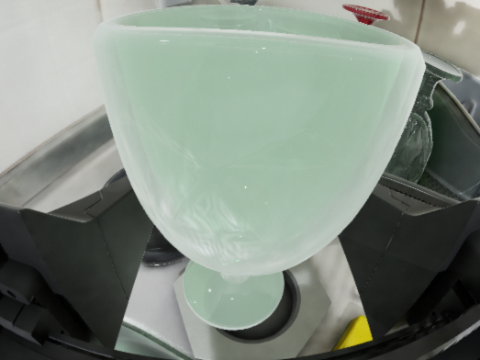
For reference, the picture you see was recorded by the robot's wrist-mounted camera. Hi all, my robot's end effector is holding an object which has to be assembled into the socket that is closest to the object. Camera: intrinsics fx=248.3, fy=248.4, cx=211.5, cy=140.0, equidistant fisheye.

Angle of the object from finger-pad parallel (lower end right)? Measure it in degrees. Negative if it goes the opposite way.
0
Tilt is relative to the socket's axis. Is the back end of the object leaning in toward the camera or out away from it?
away
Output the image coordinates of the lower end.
[233, 283]
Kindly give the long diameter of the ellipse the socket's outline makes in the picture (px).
89 px
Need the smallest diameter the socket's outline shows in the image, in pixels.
81 px
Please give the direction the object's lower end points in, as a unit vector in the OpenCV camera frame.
[0.01, 0.83, 0.56]
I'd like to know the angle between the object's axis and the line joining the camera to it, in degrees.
23°
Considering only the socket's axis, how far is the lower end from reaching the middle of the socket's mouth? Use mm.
Can't tell exactly at this size: about 28 to 49 mm. A closer look would settle it.
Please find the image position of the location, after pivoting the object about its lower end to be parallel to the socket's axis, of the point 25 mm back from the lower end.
[235, 270]
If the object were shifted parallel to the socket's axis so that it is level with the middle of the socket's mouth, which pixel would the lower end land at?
[231, 295]
